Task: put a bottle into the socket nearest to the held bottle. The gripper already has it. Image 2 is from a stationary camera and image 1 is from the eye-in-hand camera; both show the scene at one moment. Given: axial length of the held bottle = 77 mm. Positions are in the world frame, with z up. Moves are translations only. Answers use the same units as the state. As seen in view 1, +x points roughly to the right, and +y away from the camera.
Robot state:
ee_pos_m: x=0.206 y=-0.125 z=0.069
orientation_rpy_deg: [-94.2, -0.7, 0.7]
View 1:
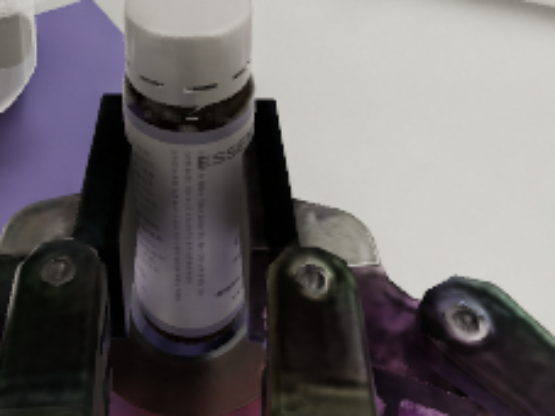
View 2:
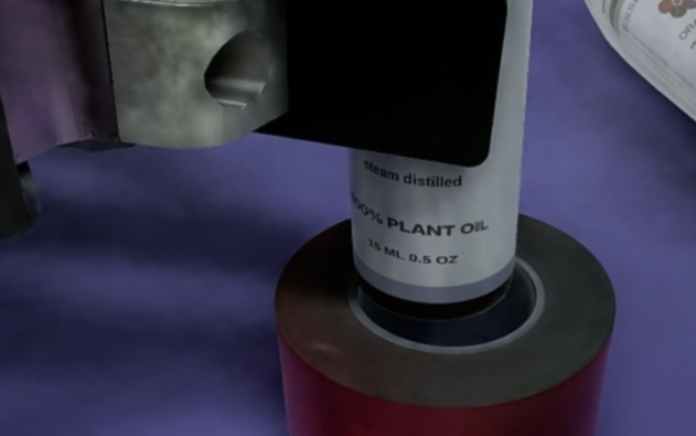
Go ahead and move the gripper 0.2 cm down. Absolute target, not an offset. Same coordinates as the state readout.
x=0.206 y=-0.125 z=0.067
